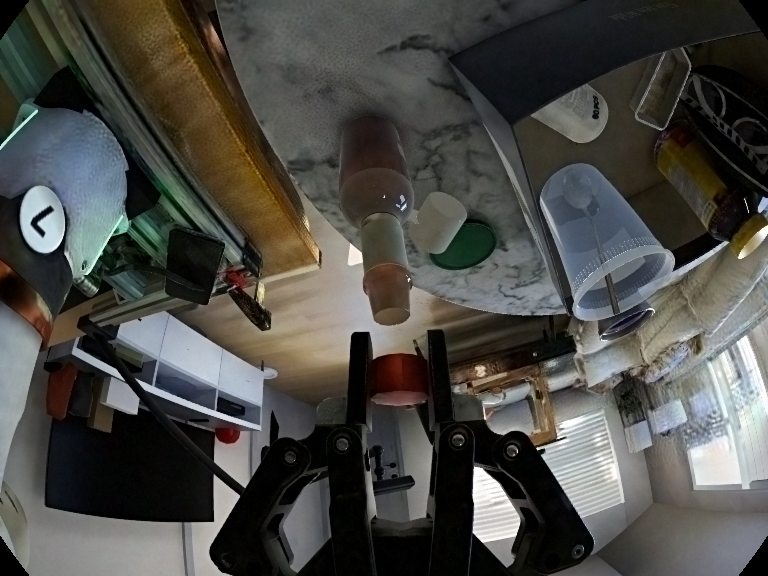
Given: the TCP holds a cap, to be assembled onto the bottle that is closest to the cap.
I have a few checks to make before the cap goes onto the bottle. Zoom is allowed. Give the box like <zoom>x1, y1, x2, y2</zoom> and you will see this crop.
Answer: <zoom>290, 220, 500, 430</zoom>
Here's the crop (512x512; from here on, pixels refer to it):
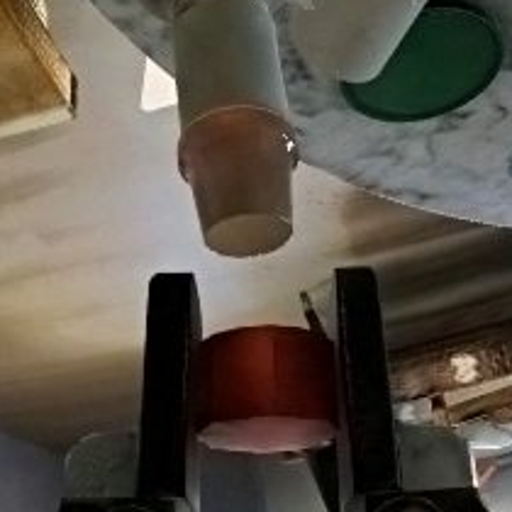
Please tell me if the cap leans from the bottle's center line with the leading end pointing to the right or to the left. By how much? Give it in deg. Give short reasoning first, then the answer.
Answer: Leading end at (264, 353)
10 mm back along its center line: (266, 409)
If it were straight, that would be at (271, 409)
The difference has a component of 5.5 px to the left
At about 6.09 px/mm, that's 5.5 / 6.09 = 0.9 mm
Its back end leans asin(0.9 / 10) = 5° that way, so its leading end points to the right
=> 5° right
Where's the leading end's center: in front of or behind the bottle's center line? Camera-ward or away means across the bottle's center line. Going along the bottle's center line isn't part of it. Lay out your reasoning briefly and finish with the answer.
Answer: Leading end at (264, 353), bottle at (248, 237)
Gap along the axis ≈ 28.8 mm
Pushed straight on, it lands at (247, 209)
Its miss has a component of 28.0 px toward the viewer
Scale that way ≈ 2.57 px/mm
Offset = 28.0 / 2.57 = 10.9 mm
=> In front
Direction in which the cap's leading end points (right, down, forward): [0.00, -0.82, 0.58]
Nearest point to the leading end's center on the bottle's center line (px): (265, 373)
